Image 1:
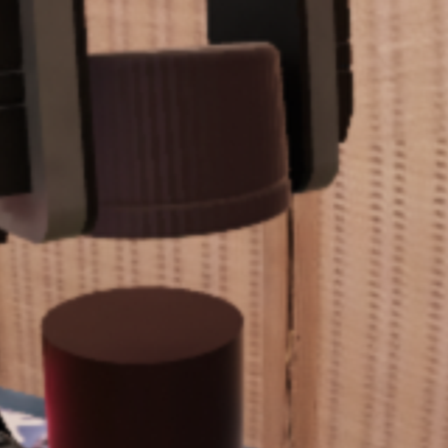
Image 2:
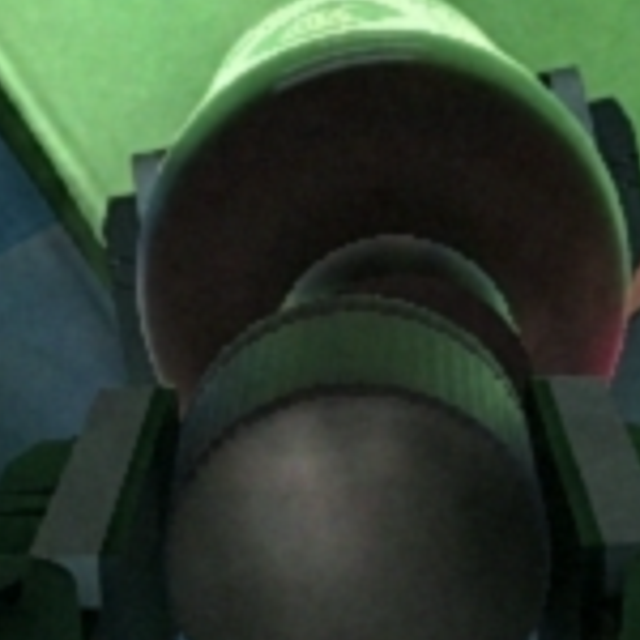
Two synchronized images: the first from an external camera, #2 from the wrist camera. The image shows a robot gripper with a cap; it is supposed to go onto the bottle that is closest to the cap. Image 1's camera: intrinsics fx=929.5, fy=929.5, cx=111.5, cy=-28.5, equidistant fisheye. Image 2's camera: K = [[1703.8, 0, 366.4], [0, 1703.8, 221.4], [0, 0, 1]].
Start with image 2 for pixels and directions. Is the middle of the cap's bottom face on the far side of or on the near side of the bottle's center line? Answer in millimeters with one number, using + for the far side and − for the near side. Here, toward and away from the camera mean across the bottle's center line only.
0.0
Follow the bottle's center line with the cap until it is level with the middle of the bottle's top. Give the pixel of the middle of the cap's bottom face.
(352, 413)
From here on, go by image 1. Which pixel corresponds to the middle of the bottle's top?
(142, 320)
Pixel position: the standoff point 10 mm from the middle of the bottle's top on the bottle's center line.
(140, 252)
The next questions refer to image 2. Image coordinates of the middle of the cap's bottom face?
(354, 457)
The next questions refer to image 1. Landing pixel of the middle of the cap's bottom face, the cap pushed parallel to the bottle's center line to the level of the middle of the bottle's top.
(172, 311)
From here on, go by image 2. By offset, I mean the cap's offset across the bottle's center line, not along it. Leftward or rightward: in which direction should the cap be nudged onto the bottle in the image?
Rightward
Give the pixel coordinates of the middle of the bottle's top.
(402, 407)
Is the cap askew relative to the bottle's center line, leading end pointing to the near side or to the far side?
Near side
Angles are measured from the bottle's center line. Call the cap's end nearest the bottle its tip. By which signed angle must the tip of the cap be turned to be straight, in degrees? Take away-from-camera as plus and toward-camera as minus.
+6°
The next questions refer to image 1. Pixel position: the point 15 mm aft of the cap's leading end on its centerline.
(163, 107)
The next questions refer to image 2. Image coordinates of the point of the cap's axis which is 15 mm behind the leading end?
(356, 529)
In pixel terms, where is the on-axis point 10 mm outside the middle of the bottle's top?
(407, 437)
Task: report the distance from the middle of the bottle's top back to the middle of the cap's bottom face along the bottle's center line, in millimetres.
14.2
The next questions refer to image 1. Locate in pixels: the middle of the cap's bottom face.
(170, 216)
